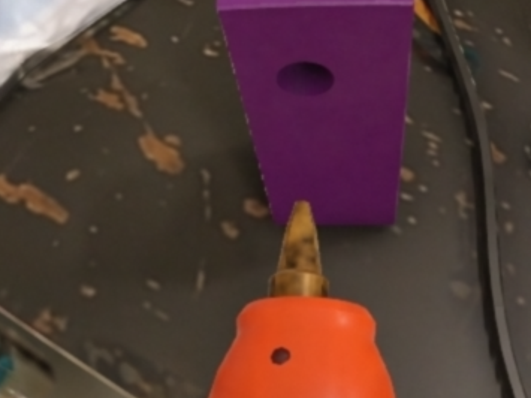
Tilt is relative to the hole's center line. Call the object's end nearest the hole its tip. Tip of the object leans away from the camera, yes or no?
No
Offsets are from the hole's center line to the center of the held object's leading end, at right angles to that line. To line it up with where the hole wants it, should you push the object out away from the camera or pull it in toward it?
Push out
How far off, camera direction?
2.5 mm too close to the camera.
